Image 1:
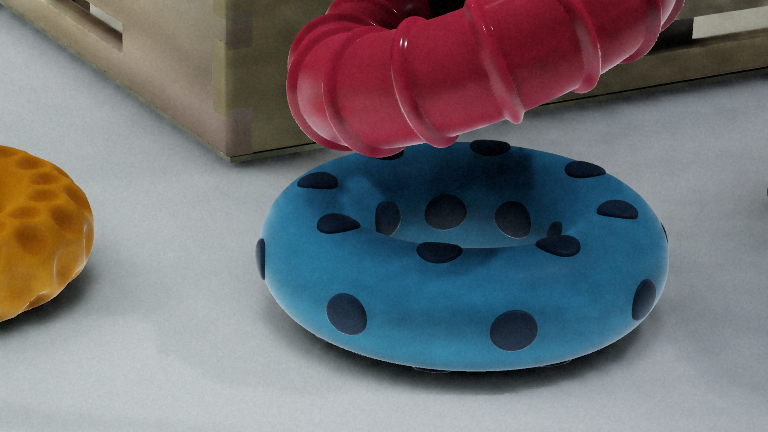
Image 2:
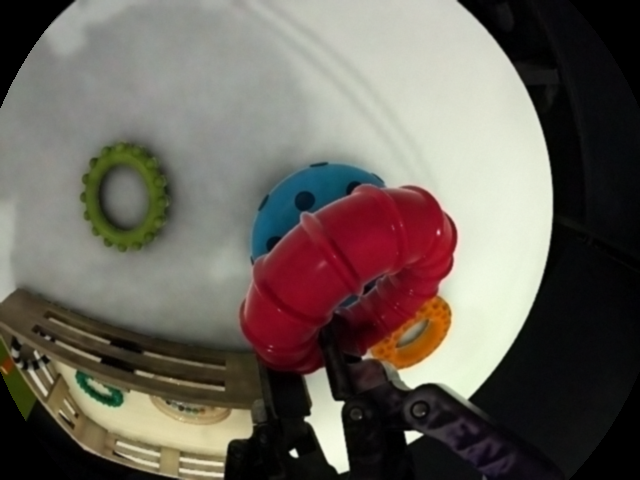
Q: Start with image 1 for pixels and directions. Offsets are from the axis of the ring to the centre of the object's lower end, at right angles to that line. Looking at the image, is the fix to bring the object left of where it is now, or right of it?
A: The fix is to bring it left.
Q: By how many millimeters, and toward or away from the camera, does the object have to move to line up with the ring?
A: 3.4 mm toward the camera.
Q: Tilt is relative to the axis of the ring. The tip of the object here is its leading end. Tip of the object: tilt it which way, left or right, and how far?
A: 23° to the left
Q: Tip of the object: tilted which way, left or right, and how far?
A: 23° to the right
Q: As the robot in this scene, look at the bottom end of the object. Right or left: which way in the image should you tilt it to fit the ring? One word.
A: left
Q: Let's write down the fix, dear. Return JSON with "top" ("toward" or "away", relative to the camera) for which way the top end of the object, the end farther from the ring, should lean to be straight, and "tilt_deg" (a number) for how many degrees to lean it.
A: {"top": "toward", "tilt_deg": 3}
